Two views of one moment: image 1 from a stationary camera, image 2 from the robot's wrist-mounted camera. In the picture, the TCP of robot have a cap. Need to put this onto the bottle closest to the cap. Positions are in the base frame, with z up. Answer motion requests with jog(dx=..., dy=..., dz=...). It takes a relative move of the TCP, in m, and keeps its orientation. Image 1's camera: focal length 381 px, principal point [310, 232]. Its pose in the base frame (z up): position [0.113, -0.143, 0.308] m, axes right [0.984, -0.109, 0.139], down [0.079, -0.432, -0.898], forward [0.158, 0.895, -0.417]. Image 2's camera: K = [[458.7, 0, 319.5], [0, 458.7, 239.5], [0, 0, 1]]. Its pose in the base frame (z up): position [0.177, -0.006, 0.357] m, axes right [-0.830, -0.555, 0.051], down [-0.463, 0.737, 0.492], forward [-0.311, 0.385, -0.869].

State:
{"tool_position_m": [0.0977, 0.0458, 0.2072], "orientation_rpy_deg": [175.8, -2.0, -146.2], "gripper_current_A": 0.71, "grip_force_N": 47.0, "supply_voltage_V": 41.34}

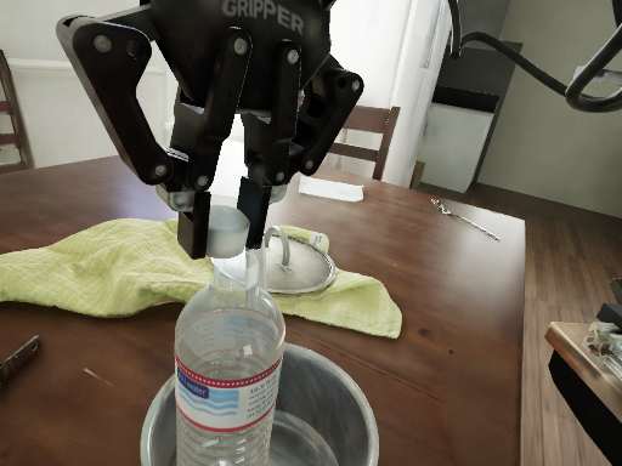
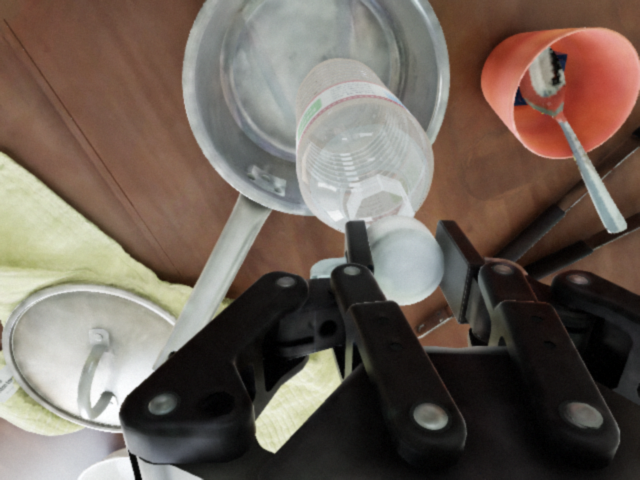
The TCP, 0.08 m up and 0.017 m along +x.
jog(dx=0.0170, dy=0.0000, dz=0.0800)
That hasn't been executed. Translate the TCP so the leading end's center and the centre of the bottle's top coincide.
jog(dx=0.0109, dy=-0.0074, dz=-0.0061)
